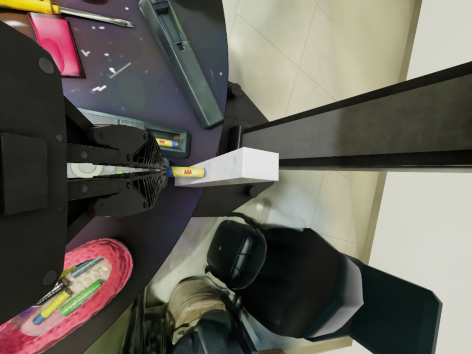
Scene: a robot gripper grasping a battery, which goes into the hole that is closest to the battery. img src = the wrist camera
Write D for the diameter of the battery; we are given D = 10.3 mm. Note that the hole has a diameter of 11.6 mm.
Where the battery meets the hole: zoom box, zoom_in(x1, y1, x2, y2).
zoom_in(150, 120, 250, 220)
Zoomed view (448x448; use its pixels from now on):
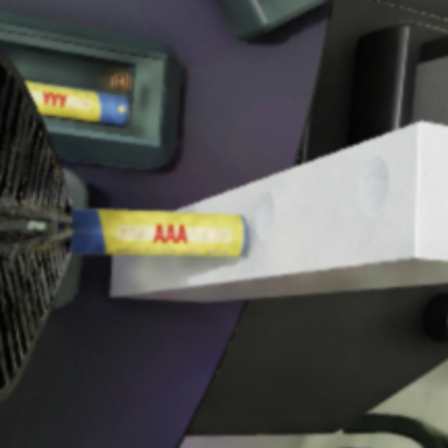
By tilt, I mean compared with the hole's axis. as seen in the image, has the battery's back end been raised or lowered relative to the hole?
it's been lowered.
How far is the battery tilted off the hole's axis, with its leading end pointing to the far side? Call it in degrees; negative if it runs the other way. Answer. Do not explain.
-8
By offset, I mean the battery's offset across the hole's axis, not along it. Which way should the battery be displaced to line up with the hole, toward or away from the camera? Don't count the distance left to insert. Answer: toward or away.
toward
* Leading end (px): [243, 235]
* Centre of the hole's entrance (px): [264, 216]
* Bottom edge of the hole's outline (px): [262, 240]
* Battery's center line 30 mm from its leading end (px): [115, 232]
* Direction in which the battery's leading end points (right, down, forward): [0.93, 0.02, 0.38]
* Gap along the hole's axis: 2.1 mm
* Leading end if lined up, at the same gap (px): [256, 215]
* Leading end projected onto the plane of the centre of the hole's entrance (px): [251, 236]
